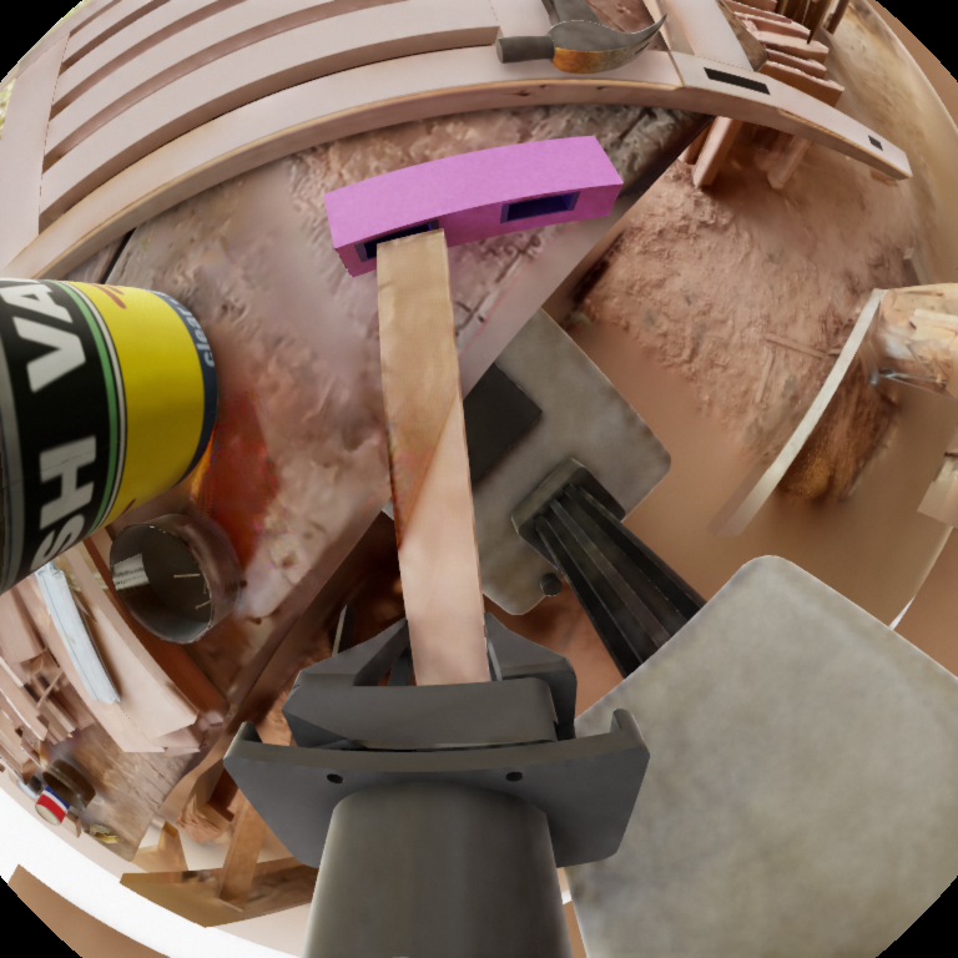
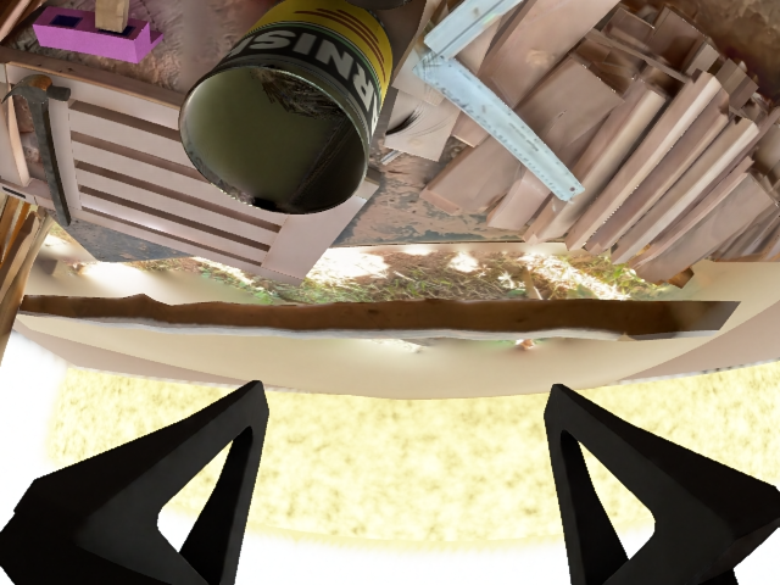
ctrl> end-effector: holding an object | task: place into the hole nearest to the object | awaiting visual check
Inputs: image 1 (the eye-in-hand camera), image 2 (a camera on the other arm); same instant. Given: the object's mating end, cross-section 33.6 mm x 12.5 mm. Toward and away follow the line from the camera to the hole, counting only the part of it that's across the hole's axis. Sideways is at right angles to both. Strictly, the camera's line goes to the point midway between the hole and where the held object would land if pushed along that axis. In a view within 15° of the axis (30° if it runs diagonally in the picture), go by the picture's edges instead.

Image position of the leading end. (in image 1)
(411, 240)
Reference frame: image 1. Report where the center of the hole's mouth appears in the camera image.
(398, 240)
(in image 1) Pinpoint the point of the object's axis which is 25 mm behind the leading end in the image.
(414, 282)
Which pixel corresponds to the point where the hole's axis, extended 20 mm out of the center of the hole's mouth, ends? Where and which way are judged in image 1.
(407, 272)
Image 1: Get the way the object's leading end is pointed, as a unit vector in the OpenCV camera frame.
[-0.11, -0.99, 0.05]
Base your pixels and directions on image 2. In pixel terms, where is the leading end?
(111, 26)
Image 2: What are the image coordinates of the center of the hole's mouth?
(116, 29)
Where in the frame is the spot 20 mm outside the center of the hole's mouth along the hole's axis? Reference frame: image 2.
(114, 16)
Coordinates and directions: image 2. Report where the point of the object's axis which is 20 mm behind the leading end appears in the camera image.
(111, 14)
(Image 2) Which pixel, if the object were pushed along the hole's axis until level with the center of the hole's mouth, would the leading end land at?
(111, 28)
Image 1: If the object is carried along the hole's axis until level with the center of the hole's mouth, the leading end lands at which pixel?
(410, 236)
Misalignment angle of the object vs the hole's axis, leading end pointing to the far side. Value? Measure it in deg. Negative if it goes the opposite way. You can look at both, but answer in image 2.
7
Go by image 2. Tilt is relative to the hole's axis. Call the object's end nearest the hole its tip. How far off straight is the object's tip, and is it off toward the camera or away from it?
7°, away from the camera
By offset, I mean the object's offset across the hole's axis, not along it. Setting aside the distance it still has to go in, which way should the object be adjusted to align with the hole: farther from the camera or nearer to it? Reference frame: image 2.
Nearer
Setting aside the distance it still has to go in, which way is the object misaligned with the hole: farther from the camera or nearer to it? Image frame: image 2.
Farther
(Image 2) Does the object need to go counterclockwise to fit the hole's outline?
No
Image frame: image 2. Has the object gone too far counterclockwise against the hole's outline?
Yes
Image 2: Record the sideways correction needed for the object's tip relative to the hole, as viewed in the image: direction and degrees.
Right, 8°
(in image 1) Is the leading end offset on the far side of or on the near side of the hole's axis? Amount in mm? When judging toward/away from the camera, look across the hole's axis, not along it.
1 mm to the near side
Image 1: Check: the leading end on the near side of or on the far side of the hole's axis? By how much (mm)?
1 mm to the near side
